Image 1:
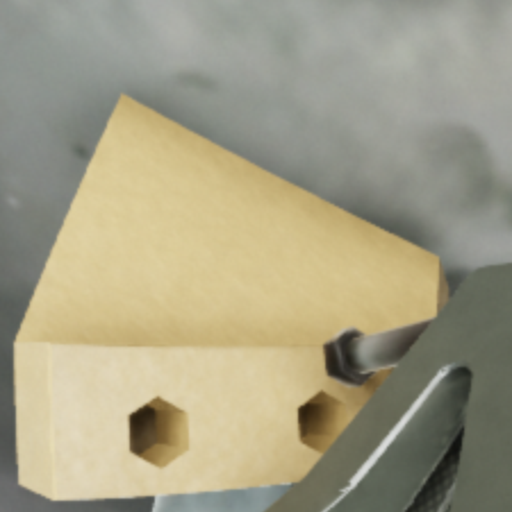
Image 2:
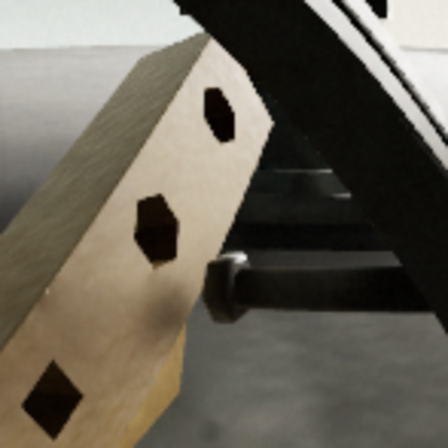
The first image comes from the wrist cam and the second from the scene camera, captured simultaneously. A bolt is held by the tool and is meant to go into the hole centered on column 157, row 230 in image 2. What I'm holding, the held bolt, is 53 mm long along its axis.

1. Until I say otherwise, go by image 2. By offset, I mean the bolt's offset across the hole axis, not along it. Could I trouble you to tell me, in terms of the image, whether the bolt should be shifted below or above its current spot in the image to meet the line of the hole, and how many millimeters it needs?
Above, 8.6 mm

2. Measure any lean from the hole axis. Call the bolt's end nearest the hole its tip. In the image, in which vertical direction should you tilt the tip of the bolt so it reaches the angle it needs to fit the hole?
Down

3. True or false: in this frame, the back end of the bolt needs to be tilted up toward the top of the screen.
True

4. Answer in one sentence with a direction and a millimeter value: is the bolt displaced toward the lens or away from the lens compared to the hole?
It is displaced 5.4 mm away from the lens.

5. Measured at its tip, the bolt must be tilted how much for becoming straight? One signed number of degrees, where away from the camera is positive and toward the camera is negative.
+2°
